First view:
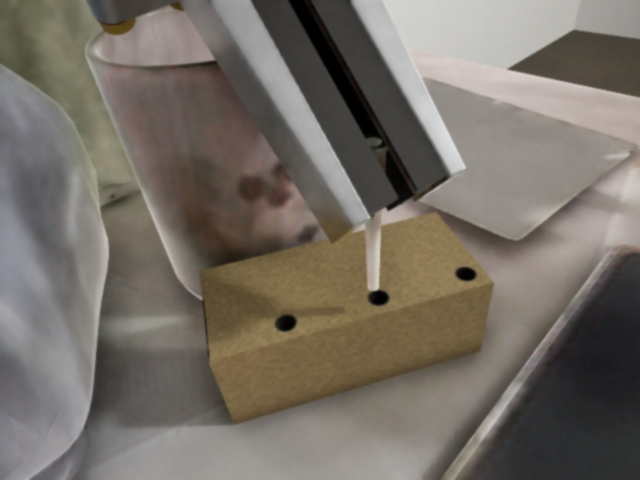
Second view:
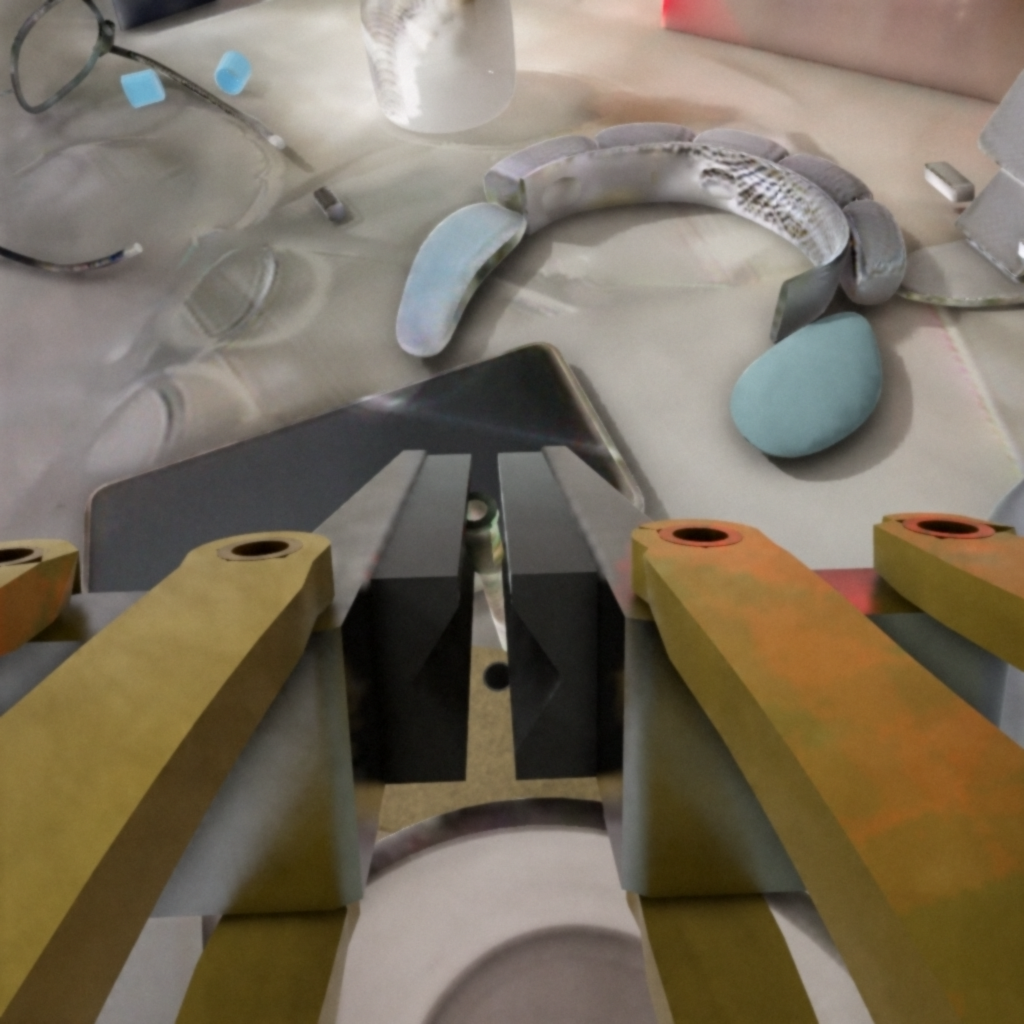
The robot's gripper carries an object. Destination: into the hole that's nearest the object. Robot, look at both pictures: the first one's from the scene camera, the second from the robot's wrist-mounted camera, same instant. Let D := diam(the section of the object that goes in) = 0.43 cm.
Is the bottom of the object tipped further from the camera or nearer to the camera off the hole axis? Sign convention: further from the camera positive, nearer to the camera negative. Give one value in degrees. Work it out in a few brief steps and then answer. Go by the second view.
If it were straight, the object would be seen about 24° from end-on
It's seen about 26° from end-on
Its back end leans 26 - 24 = 2° further from the camera, so its bottom points nearer to the camera
So: -2

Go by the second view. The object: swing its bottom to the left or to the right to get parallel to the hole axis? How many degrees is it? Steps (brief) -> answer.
Bottom at [509, 645]
30 mm back along its center line: [492, 571]
If it were straight, that would be at [490, 576]
The difference has a component of 3.4 px to the right
At about 5.72 px/mm, that's 3.4 / 5.72 = 0.6 mm
Its back end leans asin(0.6 / 30) = 1° that way, so its bottom points to the left
So: right, 1 degree

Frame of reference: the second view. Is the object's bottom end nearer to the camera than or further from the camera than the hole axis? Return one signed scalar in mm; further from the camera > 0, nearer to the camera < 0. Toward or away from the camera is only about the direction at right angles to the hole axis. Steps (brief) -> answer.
The second view: bottom at [509, 645], hole at [498, 676]
The first view: bottom at [373, 287], hole at [378, 297]
Let g be the gap along the axis, d the offset away from the second view's camera, and s the offset to the right in the second view
s ≈ 4.2 mm
In the second view it looks 5.3 mm out along the axis: 0.38 g + 0.93 d - 0.03 s = 5.3
In the first view it looks 3.1 mm out along the axis: 0.68 g - 0.5 d - 0.53 s = 3.1
Solving: g = 9.3 mm, d = 2.0 mm
So: 2.0
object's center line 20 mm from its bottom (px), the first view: [372, 235]
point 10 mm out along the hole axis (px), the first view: [377, 274]
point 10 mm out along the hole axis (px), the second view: [492, 658]
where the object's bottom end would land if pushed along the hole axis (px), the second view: [514, 662]
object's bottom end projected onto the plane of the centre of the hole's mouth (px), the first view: [374, 308]
